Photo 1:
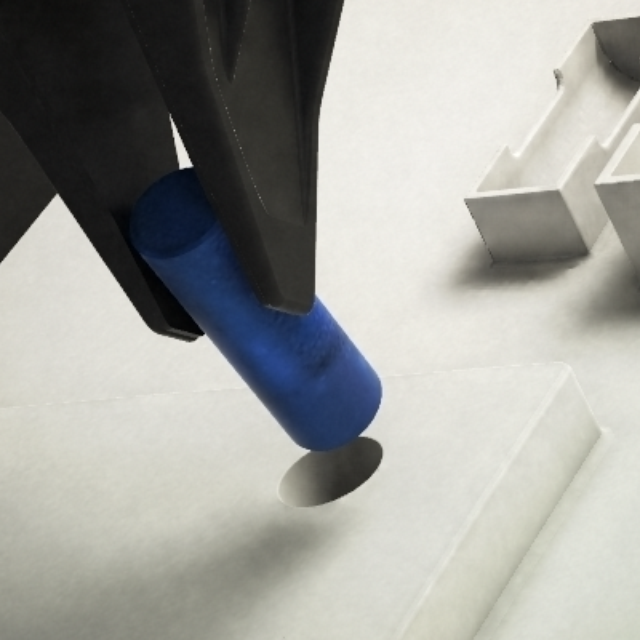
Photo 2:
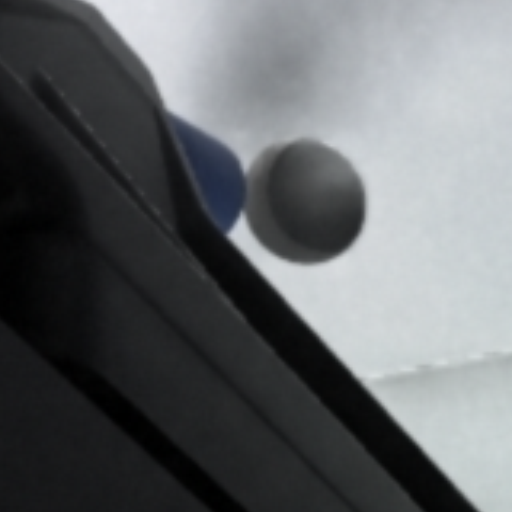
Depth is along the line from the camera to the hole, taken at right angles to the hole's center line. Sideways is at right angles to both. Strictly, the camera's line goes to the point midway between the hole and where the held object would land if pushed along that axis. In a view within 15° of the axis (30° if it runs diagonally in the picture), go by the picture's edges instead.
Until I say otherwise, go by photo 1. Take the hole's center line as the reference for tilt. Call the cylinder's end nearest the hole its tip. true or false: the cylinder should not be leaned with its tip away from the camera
true
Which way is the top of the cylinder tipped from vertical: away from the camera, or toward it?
toward
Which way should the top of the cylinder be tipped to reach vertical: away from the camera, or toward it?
away
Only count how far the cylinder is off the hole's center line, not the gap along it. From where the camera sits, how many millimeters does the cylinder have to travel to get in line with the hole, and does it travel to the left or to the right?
5 mm, to the left
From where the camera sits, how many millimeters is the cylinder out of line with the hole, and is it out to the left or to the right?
5 mm, to the right
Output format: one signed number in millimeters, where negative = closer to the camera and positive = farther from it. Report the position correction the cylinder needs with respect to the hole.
10
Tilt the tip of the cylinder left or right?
Left
